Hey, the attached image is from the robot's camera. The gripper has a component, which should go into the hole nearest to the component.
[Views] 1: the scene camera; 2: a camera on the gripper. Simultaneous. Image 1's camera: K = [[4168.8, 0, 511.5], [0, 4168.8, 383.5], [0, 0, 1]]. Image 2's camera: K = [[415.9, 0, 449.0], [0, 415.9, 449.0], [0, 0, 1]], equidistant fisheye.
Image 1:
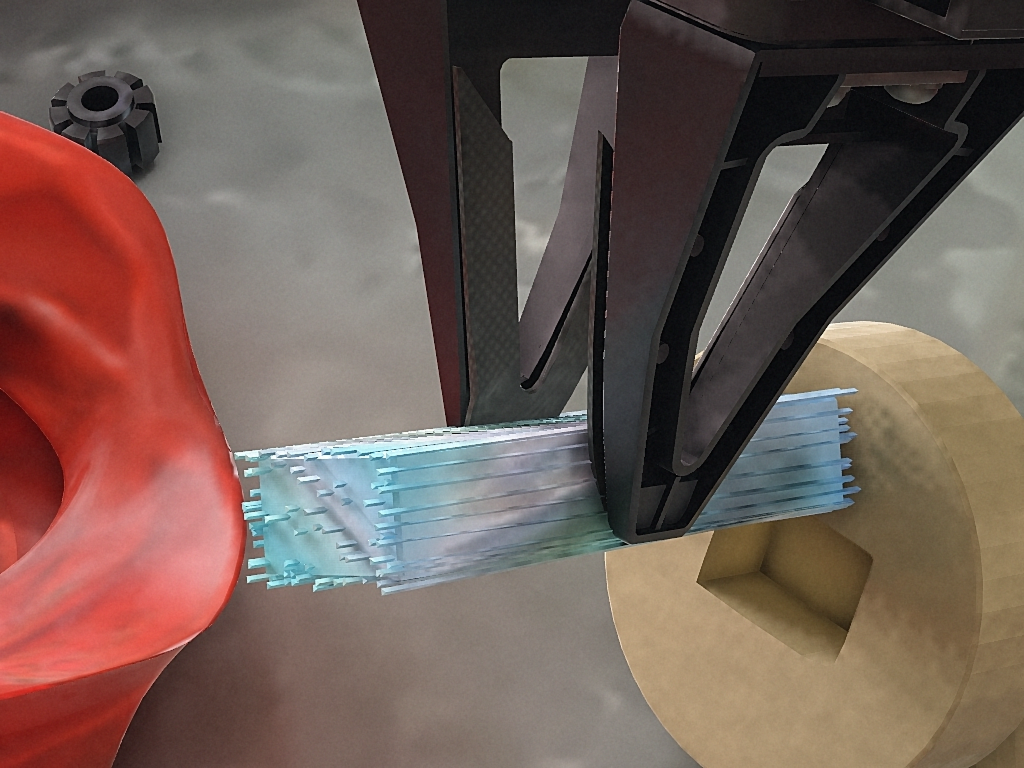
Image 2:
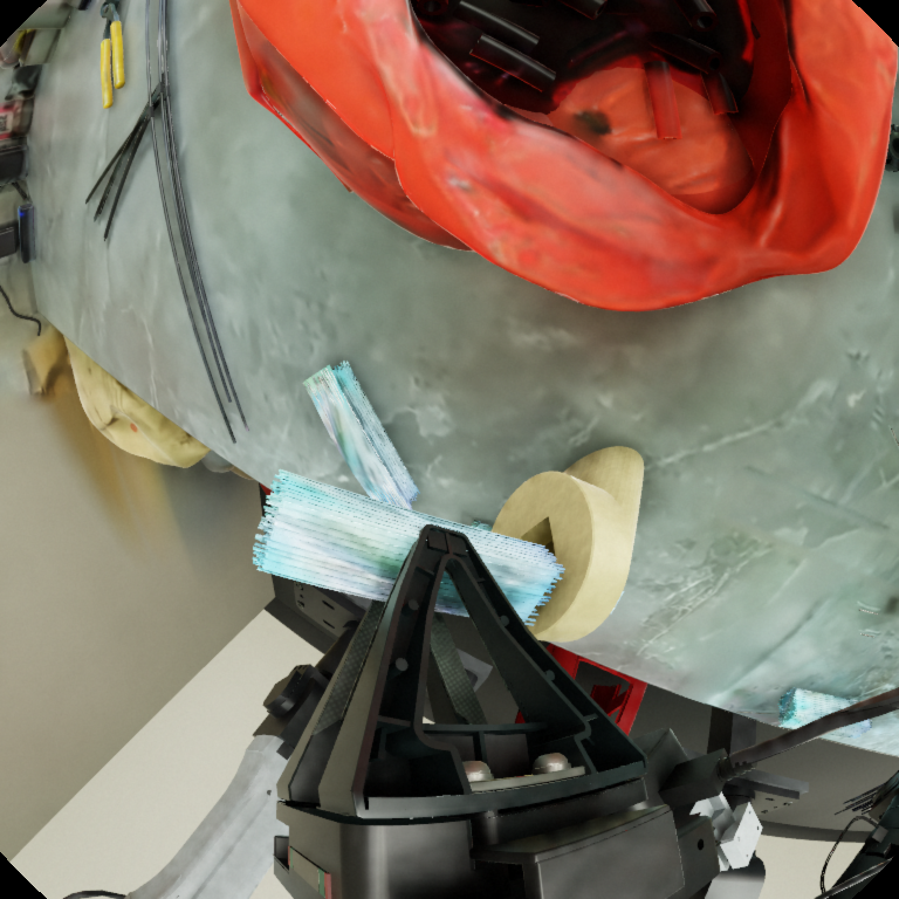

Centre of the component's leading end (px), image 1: x=792, y=449
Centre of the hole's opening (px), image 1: x=784, y=570
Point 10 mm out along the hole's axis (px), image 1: x=740, y=578
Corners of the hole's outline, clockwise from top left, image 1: x=736, y=465, x=876, y=556, x=831, y=676, x=695, y=583
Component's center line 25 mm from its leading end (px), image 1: x=681, y=465
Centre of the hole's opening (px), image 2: x=529, y=552
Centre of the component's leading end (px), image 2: x=540, y=586
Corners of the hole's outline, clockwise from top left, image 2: x=507, y=546, x=548, y=515, x=556, y=559, x=511, y=587
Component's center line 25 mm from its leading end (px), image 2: x=484, y=575
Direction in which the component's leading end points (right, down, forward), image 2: [0.87, 0.32, 0.38]
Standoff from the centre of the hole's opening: 1.3 mm
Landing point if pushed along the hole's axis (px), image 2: x=543, y=587
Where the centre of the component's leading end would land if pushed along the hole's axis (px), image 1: x=798, y=449
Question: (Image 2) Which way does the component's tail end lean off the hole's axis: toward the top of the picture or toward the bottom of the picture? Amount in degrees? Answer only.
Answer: 1° down
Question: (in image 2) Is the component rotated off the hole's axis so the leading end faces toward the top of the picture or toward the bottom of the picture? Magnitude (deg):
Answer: 1° up
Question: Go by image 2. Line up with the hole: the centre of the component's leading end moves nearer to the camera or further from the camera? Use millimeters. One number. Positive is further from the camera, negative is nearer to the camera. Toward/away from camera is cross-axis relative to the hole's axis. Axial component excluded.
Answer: 13.4
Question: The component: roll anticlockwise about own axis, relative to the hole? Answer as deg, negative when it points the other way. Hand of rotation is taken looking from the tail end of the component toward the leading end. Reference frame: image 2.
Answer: 29
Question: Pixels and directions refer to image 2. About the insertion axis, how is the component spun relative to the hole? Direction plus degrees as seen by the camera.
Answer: CCW 29°
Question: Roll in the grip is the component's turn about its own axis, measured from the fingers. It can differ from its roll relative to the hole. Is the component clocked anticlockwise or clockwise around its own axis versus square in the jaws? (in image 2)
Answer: Anticlockwise
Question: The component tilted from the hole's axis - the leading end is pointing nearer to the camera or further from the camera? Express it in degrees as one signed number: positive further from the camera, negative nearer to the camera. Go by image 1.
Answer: 1
